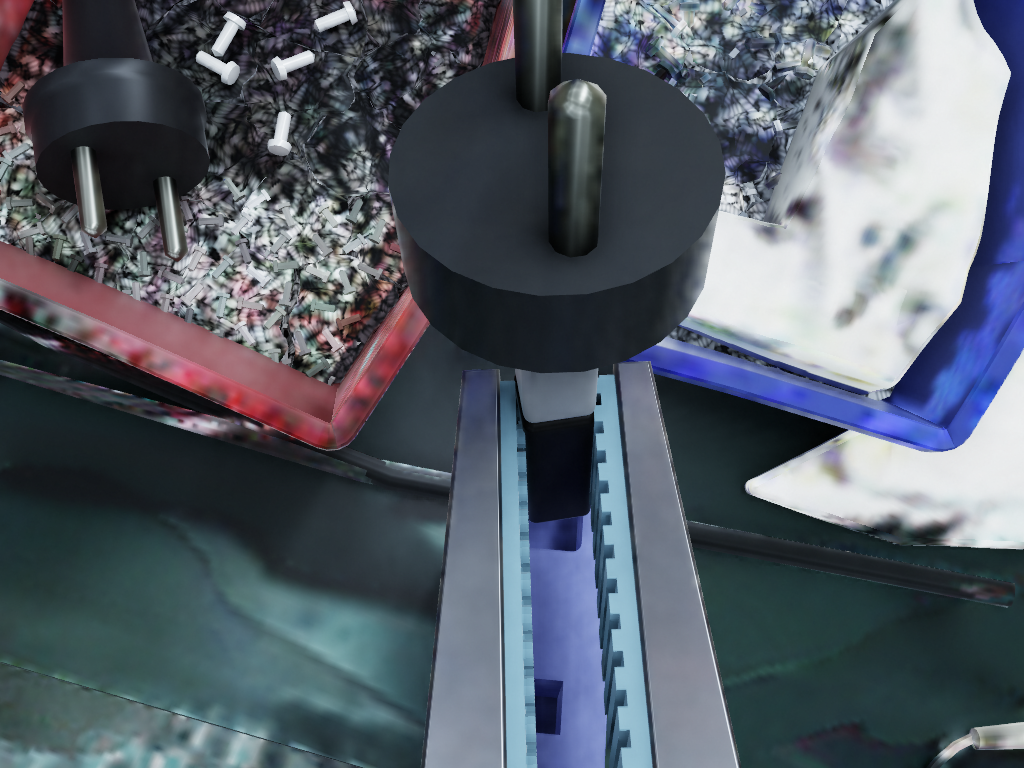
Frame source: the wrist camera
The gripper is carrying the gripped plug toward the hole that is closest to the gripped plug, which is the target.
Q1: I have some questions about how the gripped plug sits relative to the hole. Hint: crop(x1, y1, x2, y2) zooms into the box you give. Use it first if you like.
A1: crop(410, 310, 710, 610)
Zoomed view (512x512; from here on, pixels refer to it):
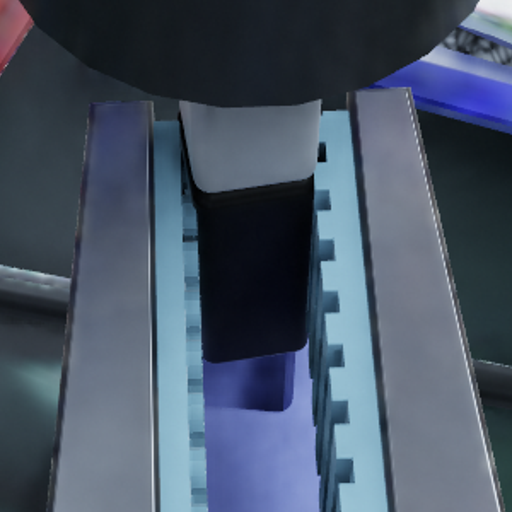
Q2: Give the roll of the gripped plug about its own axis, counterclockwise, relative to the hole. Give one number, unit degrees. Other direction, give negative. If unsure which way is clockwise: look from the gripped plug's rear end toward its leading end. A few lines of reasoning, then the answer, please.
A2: Across its leading end, its midline runs from (192, 321) to (300, 305)
Matched to the hole, that would run from (192, 310) to (301, 316)
So it's rolled about 13° counterclockwise
Answer: 13
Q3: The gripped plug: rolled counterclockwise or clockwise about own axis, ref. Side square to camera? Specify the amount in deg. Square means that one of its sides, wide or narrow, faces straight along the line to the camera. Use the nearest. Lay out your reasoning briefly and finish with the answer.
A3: Across its leading end, its midline runs from (192, 321) to (300, 305)
Square to the camera, that would run from (192, 313) to (301, 314)
So it's rolled about 10° counterclockwise
Answer: Counterclockwise, 10 deg
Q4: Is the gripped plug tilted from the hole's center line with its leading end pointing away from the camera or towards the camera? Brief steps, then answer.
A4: Leading end at (246, 313)
30 mm back along its center line: (247, 125)
If it were straight, that would be at (276, 157)
The difference has a component of 27.0 px away from the camera
At about 12.04 px/mm, that's 27.0 / 12.04 = 2.2 mm
Its rear end leans asin(2.2 / 30) = 4° that way, so its leading end points towards the camera
Answer: Towards
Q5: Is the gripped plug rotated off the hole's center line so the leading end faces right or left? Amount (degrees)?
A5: Right, 5 deg
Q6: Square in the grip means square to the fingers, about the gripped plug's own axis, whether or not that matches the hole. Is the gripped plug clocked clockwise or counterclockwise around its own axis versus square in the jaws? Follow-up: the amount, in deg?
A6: Counterclockwise, 7 deg
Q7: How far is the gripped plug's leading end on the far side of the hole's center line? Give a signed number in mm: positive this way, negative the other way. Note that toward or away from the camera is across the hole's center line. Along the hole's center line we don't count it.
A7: -3.0
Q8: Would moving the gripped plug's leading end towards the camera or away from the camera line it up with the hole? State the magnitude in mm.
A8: Away, 3.0 mm
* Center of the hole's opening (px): (237, 352)
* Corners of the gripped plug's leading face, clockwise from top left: (184, 274), (290, 258), (311, 354), (201, 371)
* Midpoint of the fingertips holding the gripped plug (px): (251, 215)
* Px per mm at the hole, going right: 10.3
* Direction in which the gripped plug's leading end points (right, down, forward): [0.03, 0.55, 0.83]
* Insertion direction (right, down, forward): [-0.04, 0.47, 0.88]
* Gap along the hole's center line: 17.4 mm
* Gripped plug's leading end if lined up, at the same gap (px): (250, 282)
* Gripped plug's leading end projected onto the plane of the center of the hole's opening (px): (233, 382)
